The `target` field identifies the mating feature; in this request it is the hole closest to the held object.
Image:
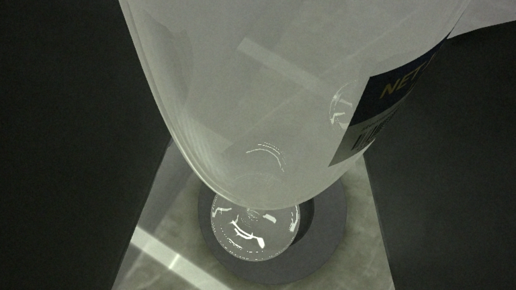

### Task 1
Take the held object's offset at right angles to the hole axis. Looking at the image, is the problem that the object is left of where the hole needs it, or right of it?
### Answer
It's left of it.
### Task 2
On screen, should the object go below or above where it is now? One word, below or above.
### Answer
above
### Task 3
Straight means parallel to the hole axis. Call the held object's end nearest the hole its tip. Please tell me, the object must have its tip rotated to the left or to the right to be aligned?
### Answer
To the right.
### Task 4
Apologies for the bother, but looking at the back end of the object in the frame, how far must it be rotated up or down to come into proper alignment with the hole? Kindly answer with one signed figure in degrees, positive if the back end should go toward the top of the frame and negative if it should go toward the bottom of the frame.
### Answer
-14°
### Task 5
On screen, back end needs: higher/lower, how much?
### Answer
Lower, 14°
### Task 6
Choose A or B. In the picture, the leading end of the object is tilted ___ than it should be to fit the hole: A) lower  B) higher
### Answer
A
